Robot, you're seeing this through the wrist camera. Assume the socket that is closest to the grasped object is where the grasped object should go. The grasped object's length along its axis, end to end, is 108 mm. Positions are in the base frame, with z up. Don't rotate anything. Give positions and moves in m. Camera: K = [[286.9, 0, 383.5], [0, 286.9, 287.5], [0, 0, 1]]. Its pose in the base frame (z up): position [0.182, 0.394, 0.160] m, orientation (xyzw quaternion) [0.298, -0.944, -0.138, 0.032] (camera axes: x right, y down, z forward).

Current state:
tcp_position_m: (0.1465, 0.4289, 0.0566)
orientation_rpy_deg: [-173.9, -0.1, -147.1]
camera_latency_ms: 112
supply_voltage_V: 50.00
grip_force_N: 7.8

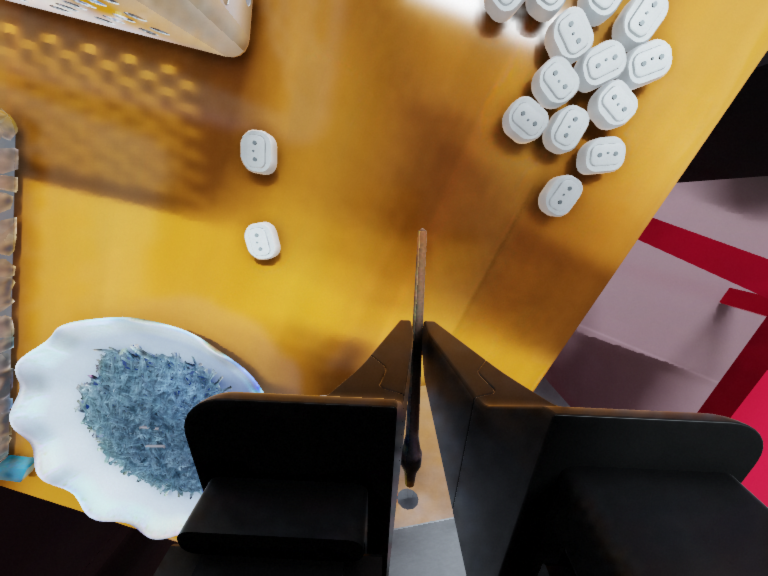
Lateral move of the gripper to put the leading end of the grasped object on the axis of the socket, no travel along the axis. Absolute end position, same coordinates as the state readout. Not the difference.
(0.1465, 0.4289, 0.0544)
